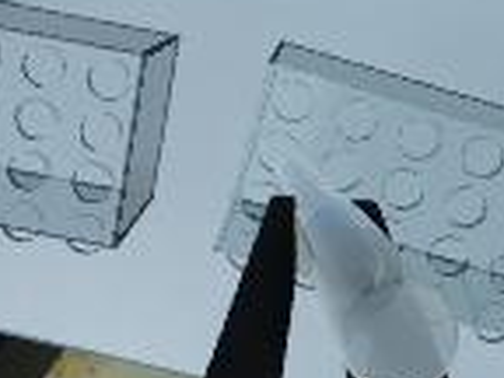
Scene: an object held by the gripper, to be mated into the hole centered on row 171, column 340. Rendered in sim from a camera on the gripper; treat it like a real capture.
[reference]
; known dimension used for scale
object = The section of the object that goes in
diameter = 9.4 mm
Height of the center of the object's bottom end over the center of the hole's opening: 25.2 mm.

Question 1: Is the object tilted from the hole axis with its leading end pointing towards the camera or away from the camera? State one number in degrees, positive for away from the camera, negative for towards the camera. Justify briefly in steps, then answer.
Leading end at [292, 172]
50 mm back along its center line: [310, 199]
If it were straight, that would be at [273, 248]
The difference has a component of 50.7 px towards the camera
At about 5.13 px/mm, that's 50.7 / 5.13 = 9.9 mm
Its back end leans asin(9.9 / 50) = 11° that way, so its leading end points away from the camera
Final answer: 11
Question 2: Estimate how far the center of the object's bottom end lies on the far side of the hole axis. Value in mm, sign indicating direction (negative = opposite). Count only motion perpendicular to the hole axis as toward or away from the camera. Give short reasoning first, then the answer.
Leading end at [292, 172], hole at [340, 171]
Gap along the axis ≈ 25.2 mm
Pushed straight in, it lands at [298, 147]
Its miss has a component of 18.5 px towards the camera
Scale that way ≈ 3.4 px/mm
Offset = 18.5 / 3.4 = 5.4 mm
Final answer: -5.4
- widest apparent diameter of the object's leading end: 38 px
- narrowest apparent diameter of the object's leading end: 37 px
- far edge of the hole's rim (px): [337, 191]
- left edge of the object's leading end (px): [273, 170]
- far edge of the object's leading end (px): [290, 191]
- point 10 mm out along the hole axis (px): [340, 181]
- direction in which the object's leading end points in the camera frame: [-0.10, 0.05, 0.99]
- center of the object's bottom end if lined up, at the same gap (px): [339, 199]
